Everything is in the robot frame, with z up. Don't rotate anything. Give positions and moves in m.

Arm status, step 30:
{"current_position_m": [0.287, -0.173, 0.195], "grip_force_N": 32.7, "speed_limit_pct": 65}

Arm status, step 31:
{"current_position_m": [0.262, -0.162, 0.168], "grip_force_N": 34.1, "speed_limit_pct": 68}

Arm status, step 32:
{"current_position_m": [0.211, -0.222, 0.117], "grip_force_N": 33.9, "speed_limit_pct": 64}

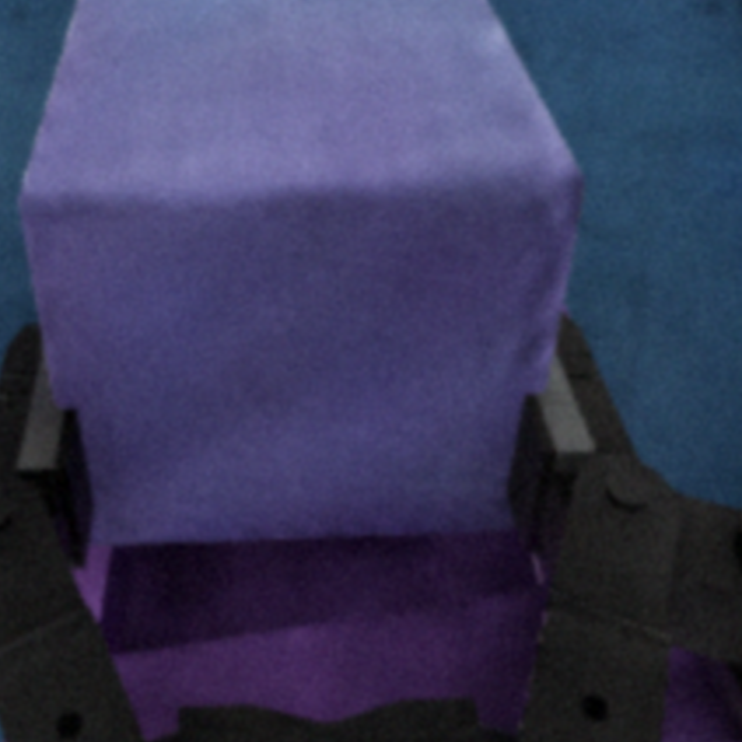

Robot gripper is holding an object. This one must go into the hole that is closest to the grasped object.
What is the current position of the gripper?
[0.211, -0.222, 0.117]
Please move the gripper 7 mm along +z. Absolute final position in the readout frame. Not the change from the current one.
[0.211, -0.222, 0.124]
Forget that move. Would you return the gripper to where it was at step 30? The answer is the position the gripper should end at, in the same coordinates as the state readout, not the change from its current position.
[0.287, -0.173, 0.195]
